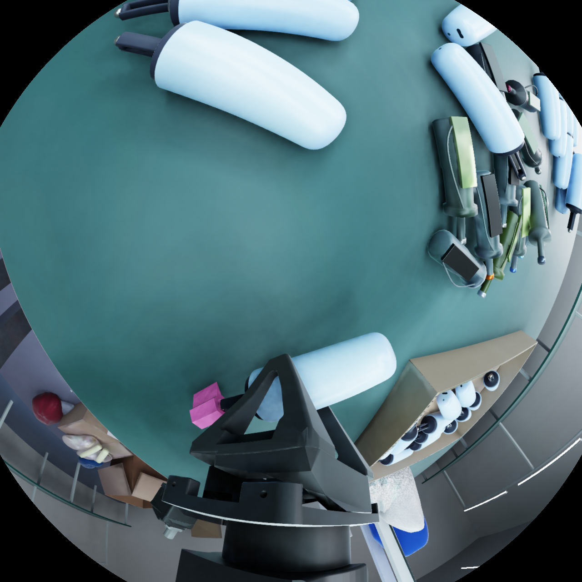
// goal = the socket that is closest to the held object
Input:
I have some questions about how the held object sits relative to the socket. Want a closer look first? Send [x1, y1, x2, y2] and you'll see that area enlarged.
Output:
[170, 360, 270, 460]
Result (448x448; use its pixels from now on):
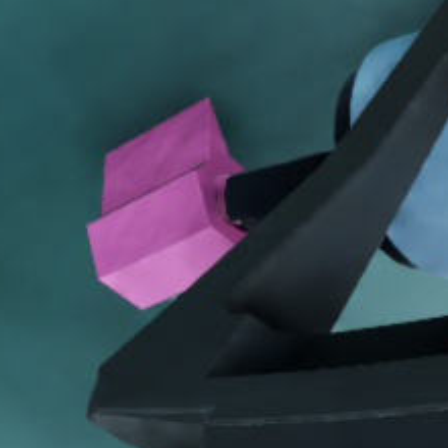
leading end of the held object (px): [222, 208]
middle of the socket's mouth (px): [237, 203]
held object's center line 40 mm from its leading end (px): [402, 164]
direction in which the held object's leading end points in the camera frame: [-0.87, 0.42, 0.26]
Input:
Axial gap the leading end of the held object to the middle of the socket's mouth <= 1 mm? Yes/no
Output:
yes
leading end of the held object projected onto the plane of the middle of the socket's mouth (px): [221, 208]
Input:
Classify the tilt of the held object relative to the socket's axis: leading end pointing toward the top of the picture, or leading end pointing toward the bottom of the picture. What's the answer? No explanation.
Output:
up
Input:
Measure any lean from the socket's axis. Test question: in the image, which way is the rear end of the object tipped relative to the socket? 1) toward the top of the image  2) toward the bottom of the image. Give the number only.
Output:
2
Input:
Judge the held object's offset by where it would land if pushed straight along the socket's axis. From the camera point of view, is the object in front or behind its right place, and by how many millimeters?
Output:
In front, 5.4 mm
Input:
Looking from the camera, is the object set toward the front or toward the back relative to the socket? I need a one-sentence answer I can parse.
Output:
It is set toward the front.
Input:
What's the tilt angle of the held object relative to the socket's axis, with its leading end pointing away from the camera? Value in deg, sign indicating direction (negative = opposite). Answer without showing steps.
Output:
6
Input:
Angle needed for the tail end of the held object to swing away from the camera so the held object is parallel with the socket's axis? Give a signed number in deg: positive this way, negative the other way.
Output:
6
